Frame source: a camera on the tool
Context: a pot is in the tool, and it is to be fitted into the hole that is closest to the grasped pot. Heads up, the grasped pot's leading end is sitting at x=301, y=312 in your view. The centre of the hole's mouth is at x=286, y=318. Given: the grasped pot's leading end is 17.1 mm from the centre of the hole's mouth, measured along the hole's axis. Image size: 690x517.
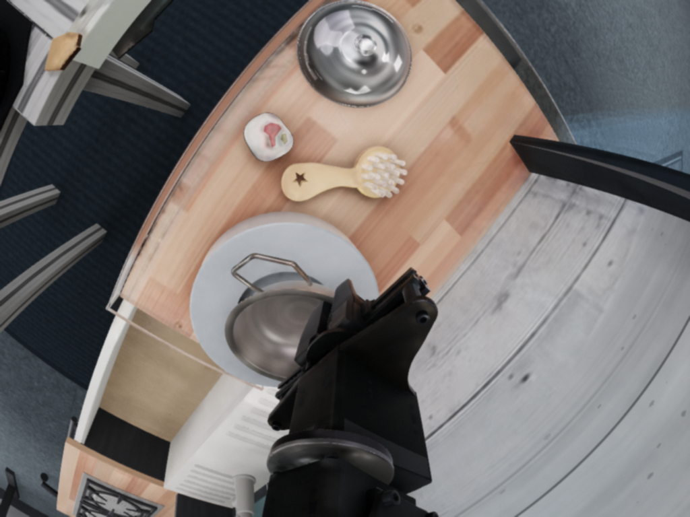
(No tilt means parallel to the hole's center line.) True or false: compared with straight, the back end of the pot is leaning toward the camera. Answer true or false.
false
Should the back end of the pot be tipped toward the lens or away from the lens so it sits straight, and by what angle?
Toward the lens, 13°
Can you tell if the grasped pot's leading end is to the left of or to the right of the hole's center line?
right
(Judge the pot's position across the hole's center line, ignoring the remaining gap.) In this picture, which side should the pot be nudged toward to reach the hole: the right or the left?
It should be nudged toward the left.
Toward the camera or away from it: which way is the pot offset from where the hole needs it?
Toward
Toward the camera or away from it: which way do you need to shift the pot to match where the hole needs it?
Away
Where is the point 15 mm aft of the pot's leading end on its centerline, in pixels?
x=300, y=328
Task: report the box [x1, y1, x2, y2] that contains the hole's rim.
[235, 271, 336, 357]
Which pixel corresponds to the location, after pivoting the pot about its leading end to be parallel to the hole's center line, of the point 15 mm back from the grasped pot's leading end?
x=304, y=324
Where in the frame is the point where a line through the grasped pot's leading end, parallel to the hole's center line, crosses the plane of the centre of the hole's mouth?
x=299, y=301
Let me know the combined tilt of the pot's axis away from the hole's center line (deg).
19
